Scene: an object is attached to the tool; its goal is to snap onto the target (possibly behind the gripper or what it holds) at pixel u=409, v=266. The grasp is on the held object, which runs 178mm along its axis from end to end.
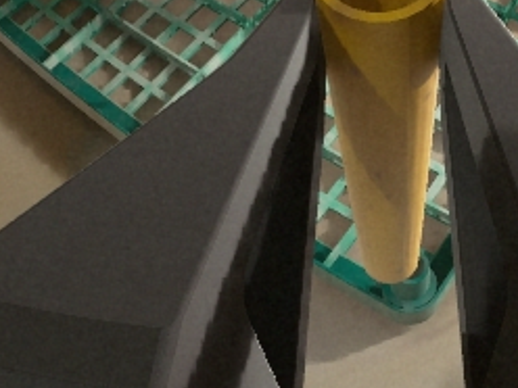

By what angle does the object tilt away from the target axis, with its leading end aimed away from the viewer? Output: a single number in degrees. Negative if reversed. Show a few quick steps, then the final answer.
Leading end at (390, 257)
50 mm back along its center line: (388, 219)
If it were straight, that would be at (387, 197)
The difference has a component of 21.6 px toward the viewer
At about 3.02 px/mm, that's 21.6 / 3.02 = 7.2 mm
Its back end leans asin(7.2 / 50) = 8° that way, so its leading end points away from the viewer
Answer: 8
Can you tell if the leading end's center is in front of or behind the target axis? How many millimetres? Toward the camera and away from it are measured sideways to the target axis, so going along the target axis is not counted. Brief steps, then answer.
Leading end at (390, 257), target at (409, 266)
Gap along the axis ≈ 38.5 mm
Pushed straight on, it lands at (391, 291)
Its miss has a component of 24.8 px toward the viewer
Scale that way ≈ 2.27 px/mm
Offset = 24.8 / 2.27 = 10.9 mm
Answer: 10.9 mm in front
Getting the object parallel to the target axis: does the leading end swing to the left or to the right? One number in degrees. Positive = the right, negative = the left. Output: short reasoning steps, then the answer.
Leading end at (390, 257)
50 mm back along its center line: (388, 219)
If it were straight, that would be at (387, 197)
The difference has a component of 1.0 px to the right
At about 3.47 px/mm, that's 1.0 / 3.47 = 0.3 mm
Its back end leans asin(0.3 / 50) = 0° that way
Answer: 0
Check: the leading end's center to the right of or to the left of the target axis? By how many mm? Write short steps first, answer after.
Leading end at (390, 257), target at (409, 266)
Gap along the axis ≈ 38.5 mm
Pushed straight on, it lands at (391, 291)
Its miss has a component of 18.5 px to the left
Scale that way ≈ 2.55 px/mm
Offset = 18.5 / 2.55 = 7.3 mm
Answer: 7.3 mm left
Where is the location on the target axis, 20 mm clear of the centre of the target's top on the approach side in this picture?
(410, 248)
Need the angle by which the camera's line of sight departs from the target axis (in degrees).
21
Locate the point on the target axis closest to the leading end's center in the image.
(410, 229)
